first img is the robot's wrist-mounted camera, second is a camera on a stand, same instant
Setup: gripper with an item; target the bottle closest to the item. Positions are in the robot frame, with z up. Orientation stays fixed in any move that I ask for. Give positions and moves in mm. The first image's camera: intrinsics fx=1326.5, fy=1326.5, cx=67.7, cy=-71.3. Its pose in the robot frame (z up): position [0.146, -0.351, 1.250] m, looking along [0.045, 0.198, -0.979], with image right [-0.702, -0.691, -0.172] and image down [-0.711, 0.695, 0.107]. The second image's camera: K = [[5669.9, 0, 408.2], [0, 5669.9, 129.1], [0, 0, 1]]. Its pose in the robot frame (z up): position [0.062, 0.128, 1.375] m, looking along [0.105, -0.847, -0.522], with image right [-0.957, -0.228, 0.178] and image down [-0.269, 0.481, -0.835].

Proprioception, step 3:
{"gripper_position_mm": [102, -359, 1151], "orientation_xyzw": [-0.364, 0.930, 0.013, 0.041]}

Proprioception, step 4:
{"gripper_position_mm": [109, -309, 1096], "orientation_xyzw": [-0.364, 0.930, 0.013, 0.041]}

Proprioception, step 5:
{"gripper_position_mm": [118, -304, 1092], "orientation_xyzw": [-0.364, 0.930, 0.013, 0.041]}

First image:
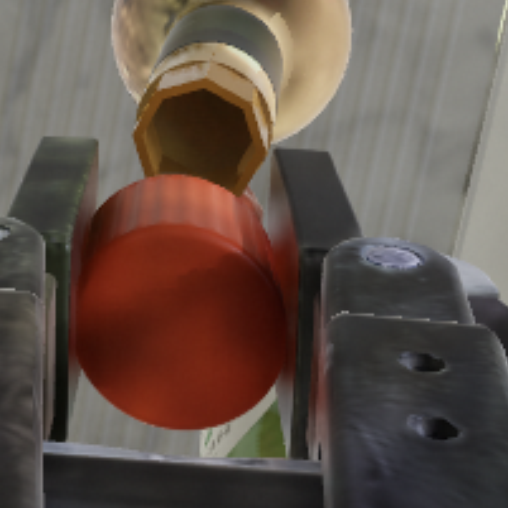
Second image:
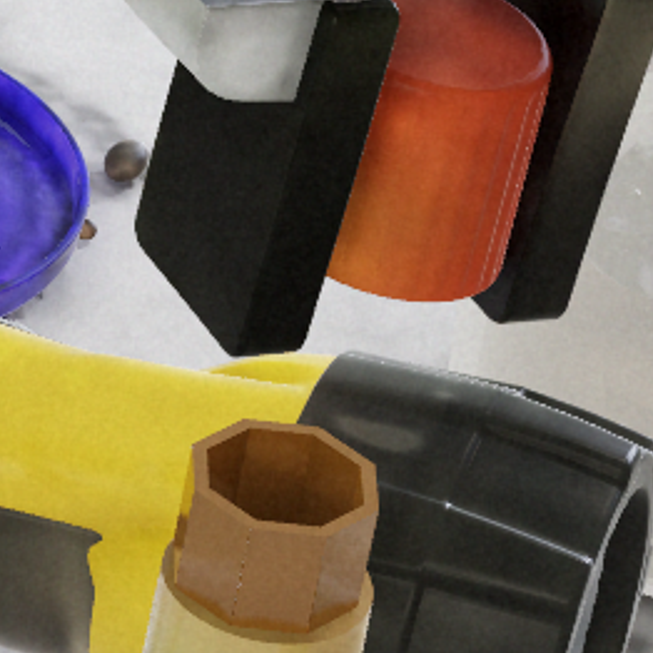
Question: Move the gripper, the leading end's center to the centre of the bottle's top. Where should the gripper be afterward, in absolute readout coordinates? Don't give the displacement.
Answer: [122, -308, 1060]

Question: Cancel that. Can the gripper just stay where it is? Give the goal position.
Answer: [118, -304, 1092]
